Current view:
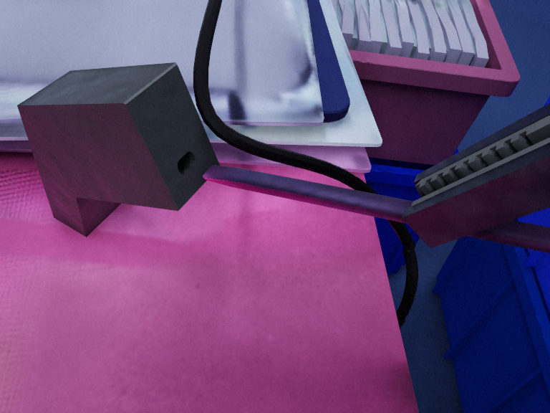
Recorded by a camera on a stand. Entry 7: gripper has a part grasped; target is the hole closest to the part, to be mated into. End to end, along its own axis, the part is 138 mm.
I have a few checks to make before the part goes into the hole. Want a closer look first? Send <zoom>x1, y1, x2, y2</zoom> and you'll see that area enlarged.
<zoom>130, 100, 270, 240</zoom>
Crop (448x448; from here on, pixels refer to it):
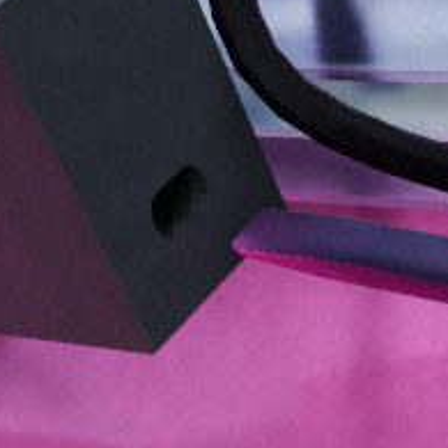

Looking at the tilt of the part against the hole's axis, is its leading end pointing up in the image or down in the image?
Up

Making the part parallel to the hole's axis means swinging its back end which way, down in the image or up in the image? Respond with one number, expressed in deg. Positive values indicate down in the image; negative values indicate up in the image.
-6

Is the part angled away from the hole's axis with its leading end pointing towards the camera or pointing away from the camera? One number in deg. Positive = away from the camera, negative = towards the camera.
-10

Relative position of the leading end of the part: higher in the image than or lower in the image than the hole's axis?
Lower

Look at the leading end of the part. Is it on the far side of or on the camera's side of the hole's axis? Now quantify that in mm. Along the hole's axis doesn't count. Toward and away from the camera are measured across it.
Far side, 8.1 mm

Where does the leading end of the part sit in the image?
(245, 229)

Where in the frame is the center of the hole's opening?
(180, 202)

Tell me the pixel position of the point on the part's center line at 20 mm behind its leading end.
(414, 262)

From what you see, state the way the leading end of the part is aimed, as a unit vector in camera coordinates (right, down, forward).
[-0.90, -0.19, 0.39]

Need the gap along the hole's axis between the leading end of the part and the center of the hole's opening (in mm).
2.0 mm

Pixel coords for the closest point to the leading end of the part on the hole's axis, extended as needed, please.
(194, 203)
